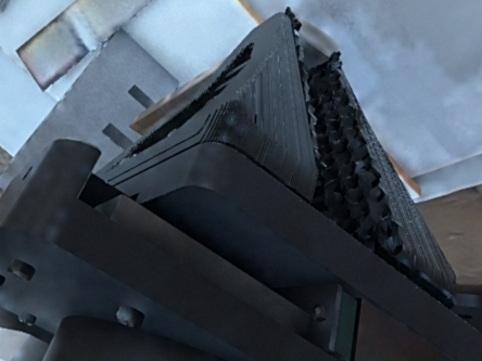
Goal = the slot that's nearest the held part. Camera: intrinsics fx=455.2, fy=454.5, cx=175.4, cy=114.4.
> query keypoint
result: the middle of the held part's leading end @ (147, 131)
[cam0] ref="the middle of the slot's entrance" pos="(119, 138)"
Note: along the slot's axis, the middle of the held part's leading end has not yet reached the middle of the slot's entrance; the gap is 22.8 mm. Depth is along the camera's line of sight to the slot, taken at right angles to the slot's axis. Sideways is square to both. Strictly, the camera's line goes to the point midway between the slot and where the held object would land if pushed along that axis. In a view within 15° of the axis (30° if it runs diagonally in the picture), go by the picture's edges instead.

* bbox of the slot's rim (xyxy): [101, 123, 135, 153]
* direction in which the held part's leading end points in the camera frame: [-0.52, 0.30, 0.80]
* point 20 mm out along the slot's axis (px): (141, 122)
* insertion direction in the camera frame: [-0.62, 0.42, 0.66]
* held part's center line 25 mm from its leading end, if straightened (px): (179, 109)
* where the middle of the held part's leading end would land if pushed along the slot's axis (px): (121, 148)
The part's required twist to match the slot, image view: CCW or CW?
CW
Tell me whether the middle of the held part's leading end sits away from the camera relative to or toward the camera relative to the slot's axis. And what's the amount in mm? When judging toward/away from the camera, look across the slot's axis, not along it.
2.7 mm toward
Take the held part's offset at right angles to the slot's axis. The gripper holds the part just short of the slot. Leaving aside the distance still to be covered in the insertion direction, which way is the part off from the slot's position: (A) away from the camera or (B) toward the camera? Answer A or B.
B
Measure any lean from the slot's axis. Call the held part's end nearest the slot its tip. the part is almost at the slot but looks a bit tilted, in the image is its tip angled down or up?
its tip is angled up.
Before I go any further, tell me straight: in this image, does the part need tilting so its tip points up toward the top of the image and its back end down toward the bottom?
No
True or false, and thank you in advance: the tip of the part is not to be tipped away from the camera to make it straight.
True
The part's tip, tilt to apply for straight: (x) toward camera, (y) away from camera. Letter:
x
